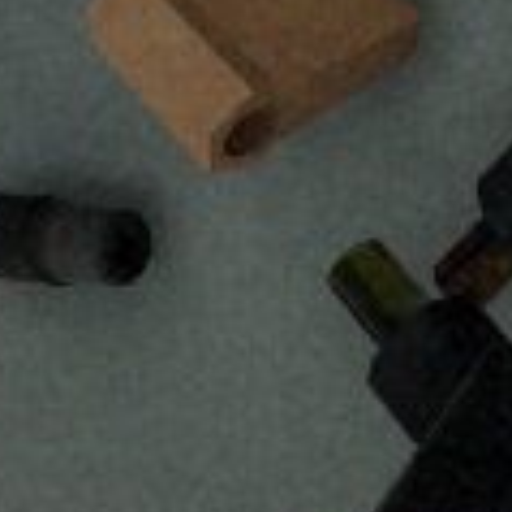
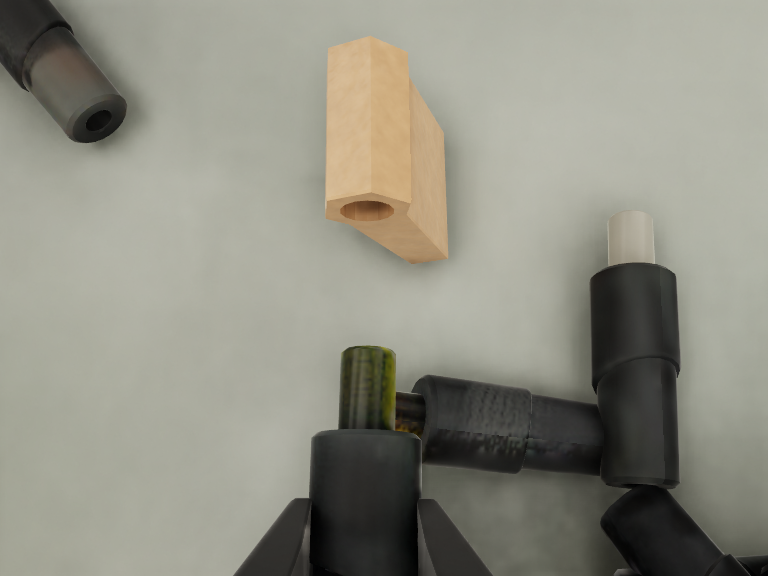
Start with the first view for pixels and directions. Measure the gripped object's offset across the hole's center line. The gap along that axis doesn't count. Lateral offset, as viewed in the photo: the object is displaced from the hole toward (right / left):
Left

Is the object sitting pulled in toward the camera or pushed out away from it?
Pulled in toward the camera, 2.5 mm.

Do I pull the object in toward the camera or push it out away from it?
Push it out away from the camera, 2.5 mm.

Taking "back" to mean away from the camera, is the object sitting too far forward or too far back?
too far forward

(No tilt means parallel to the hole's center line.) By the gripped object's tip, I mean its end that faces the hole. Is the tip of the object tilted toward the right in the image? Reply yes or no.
yes

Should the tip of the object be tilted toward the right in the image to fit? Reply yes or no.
no
